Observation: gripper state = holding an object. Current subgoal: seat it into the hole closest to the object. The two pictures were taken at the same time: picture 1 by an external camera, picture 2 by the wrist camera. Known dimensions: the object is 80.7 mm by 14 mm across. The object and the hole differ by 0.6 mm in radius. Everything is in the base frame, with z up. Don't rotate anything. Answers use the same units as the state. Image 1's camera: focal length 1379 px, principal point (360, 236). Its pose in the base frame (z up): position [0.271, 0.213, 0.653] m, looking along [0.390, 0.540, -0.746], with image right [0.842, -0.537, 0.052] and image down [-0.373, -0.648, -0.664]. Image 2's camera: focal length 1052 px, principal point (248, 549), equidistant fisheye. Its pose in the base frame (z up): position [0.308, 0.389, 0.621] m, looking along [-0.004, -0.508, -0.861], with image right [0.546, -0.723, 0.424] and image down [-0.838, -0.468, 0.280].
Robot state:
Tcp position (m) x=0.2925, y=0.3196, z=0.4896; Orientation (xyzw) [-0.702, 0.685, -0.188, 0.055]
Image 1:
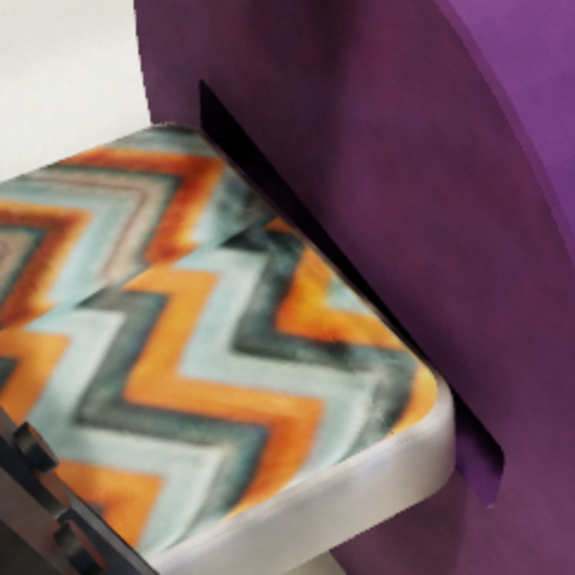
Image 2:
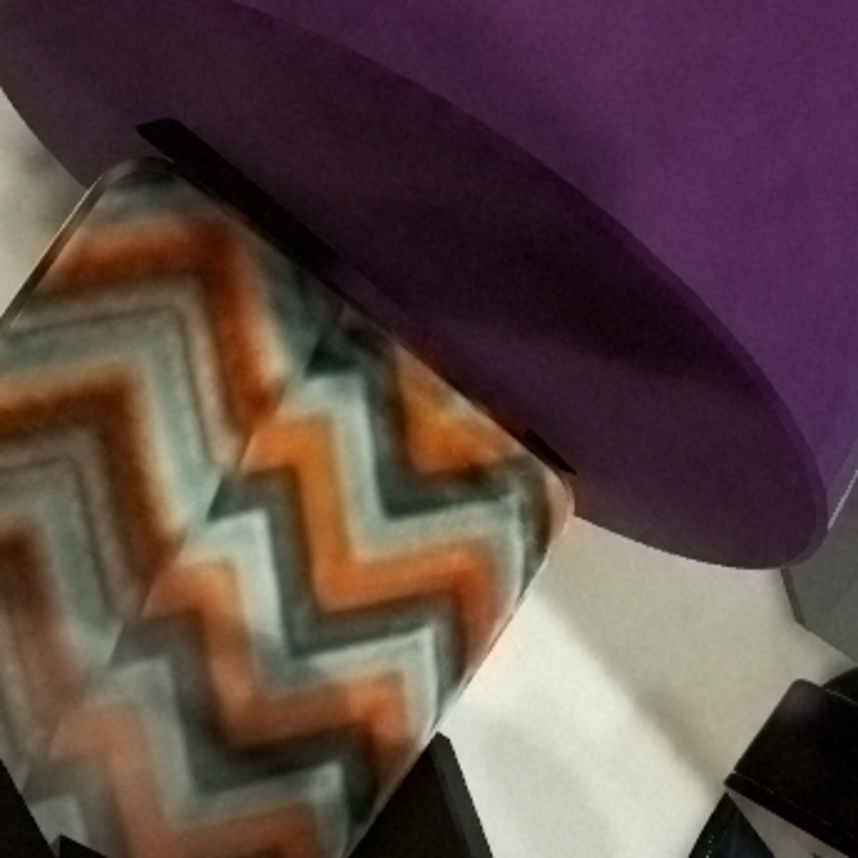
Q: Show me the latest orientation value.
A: [-0.702, 0.685, -0.188, 0.055]

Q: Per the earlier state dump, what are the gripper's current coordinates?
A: x=0.2925, y=0.3196, z=0.4896

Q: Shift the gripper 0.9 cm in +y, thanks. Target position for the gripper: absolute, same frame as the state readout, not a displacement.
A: x=0.2925, y=0.3286, z=0.4896
